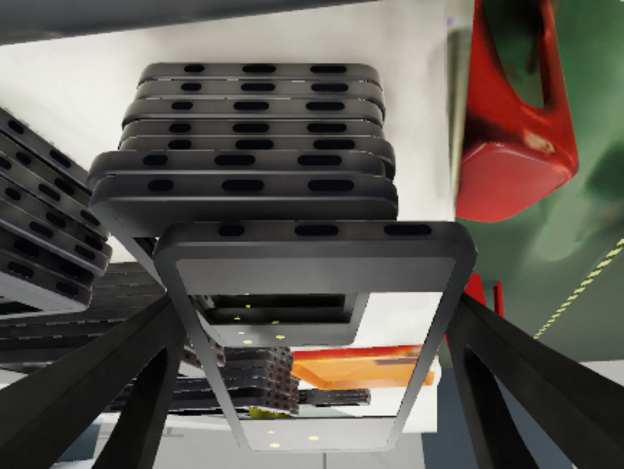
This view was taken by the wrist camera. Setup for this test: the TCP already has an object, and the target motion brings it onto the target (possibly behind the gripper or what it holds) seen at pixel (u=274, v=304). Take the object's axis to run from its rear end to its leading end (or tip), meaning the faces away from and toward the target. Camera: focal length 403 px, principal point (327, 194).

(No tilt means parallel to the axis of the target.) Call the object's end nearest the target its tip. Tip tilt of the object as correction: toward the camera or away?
As correction, the tip should be tilted 14° toward the camera.
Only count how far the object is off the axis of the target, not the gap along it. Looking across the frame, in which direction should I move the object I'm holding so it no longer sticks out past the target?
To the left.
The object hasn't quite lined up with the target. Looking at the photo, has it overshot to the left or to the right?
It has overshot to the right.
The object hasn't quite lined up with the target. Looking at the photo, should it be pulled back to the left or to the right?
It should be pulled back to the left.
